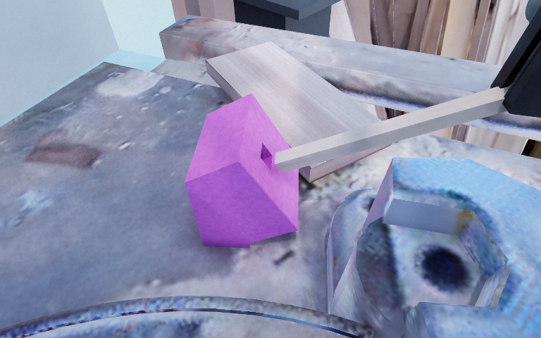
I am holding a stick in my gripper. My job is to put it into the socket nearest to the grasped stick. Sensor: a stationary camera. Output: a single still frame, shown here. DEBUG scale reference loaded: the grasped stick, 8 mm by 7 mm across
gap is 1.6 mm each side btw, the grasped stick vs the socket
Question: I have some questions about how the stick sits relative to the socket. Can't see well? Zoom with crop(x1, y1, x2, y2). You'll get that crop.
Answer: crop(250, 100, 360, 210)
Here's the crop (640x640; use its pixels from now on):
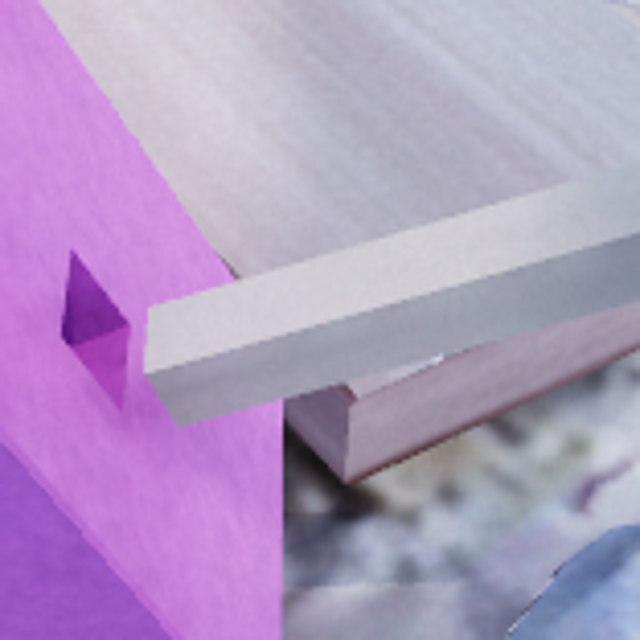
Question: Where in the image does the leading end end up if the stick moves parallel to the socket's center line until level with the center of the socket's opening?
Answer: [117, 384]
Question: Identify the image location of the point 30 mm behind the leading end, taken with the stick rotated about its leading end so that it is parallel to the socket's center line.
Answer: [492, 245]
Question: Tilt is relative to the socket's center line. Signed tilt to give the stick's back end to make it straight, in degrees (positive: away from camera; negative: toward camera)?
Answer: -4°
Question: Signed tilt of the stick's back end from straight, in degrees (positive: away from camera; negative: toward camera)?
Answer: +4°
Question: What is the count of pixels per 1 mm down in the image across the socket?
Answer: 11.6
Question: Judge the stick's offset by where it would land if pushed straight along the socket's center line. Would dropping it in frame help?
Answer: No
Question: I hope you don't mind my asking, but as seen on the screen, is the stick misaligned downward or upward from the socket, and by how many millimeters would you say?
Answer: Downward, 5.0 mm
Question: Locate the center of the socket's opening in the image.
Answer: [96, 330]
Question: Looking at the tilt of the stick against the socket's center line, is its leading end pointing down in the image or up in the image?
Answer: Up
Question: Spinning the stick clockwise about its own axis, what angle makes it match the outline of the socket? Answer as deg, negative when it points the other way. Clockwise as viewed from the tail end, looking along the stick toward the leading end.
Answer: 1
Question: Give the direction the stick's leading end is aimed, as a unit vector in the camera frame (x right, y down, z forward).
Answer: [-0.91, 0.26, 0.33]
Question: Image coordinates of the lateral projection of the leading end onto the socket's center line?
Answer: [142, 312]
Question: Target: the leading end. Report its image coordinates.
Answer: [162, 367]
